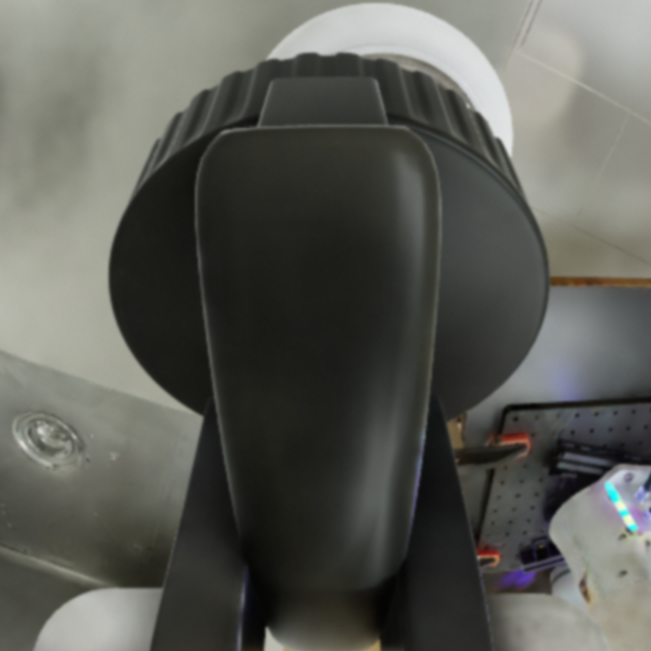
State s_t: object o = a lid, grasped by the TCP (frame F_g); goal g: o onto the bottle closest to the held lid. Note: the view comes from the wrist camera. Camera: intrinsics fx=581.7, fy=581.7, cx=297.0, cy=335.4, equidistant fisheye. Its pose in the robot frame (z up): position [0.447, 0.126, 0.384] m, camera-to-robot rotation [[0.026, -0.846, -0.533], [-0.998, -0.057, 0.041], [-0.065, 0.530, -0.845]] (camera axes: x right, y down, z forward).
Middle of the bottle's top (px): [388, 170]
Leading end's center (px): [329, 238]
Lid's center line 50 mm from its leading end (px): [324, 489]
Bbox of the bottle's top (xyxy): [282, 65, 491, 265]
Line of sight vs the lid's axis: 35°
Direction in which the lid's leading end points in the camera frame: [0.05, -0.71, 0.71]
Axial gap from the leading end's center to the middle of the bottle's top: 57 mm
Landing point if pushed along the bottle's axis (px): [332, 158]
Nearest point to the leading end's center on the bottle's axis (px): [412, 256]
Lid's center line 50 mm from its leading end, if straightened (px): [320, 424]
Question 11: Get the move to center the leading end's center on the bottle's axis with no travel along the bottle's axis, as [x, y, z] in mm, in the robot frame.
[-2.4, -15.1, 0.0]
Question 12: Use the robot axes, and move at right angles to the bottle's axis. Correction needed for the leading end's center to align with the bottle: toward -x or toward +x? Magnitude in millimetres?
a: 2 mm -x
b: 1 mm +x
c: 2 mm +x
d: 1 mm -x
a
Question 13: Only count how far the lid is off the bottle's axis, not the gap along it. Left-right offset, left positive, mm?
14 mm
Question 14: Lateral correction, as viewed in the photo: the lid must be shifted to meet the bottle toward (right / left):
Right
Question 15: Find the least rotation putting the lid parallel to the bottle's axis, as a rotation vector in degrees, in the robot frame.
[-1, 13, 0]
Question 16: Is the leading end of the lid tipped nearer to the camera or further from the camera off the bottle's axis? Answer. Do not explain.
Nearer
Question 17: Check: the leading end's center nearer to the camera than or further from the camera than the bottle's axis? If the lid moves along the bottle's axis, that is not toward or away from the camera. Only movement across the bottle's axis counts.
Nearer
